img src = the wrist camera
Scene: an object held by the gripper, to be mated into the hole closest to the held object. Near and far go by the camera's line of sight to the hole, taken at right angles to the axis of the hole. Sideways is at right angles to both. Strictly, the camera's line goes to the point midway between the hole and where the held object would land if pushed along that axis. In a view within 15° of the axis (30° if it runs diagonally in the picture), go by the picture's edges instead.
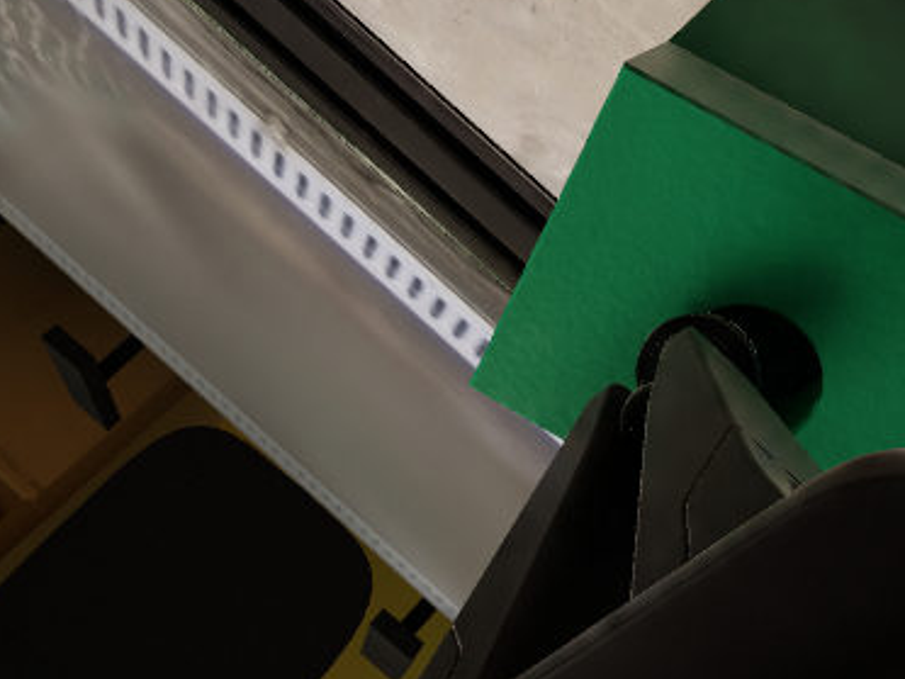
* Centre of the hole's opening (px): (745, 376)
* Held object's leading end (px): (705, 367)
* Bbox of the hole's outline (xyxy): [670, 304, 823, 447]
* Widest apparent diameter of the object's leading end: 118 px
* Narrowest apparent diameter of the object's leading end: 108 px
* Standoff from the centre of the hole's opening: 1.9 mm
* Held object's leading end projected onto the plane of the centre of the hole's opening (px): (708, 361)
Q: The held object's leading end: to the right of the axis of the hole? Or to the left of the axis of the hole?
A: Left
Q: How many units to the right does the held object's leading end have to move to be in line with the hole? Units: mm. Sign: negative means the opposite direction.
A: +5.3
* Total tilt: 8 degrees
